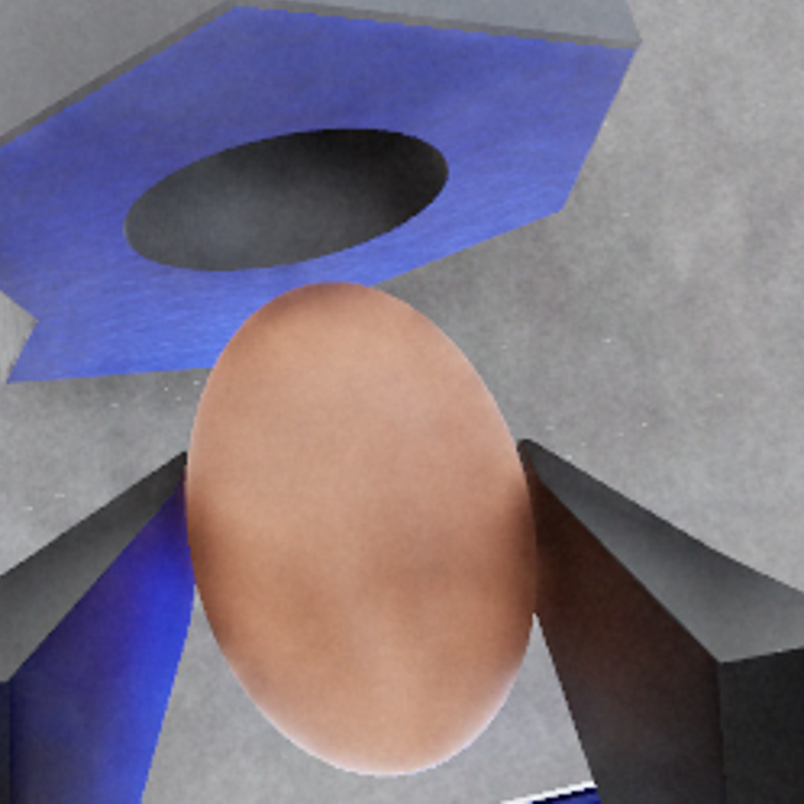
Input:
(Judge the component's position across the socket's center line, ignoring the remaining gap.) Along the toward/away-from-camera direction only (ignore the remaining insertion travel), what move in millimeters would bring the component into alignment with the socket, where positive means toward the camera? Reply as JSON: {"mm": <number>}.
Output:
{"mm": -7.4}
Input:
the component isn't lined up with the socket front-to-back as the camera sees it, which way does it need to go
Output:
back, away from the camera
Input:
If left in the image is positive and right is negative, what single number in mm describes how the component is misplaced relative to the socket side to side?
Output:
-0.8 mm
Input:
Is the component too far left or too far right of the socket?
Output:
right
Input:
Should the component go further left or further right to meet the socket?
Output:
left
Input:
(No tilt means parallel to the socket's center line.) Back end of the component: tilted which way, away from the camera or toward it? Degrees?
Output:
Toward the camera, 2°
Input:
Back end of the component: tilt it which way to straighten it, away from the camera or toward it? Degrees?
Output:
Away from the camera, 2°
